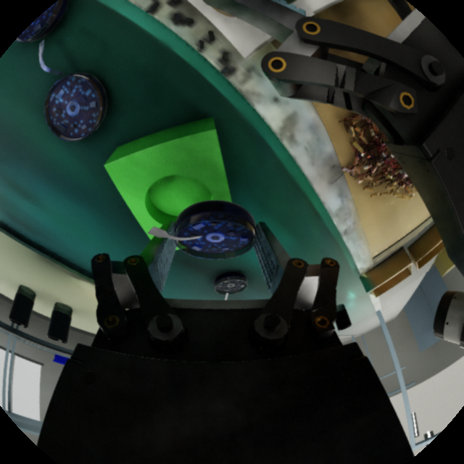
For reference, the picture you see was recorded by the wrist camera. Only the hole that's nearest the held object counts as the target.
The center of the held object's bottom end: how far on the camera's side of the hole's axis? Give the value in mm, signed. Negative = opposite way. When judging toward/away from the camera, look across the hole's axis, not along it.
7.5
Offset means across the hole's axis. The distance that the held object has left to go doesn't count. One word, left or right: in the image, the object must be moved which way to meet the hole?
left
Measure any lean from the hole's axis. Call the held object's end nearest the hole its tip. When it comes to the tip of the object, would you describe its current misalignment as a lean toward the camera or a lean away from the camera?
Toward
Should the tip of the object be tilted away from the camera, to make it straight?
Yes
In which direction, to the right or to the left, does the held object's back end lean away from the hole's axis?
left
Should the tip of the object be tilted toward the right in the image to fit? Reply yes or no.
no
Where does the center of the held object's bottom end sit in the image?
(215, 221)
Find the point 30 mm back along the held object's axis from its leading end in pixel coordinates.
(215, 254)
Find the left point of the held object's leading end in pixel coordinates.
(179, 220)
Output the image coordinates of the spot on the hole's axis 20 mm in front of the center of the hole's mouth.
(177, 218)
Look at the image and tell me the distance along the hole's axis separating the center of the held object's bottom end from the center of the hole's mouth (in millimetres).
32.3 mm
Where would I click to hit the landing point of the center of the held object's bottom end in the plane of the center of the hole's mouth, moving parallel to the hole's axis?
(213, 198)
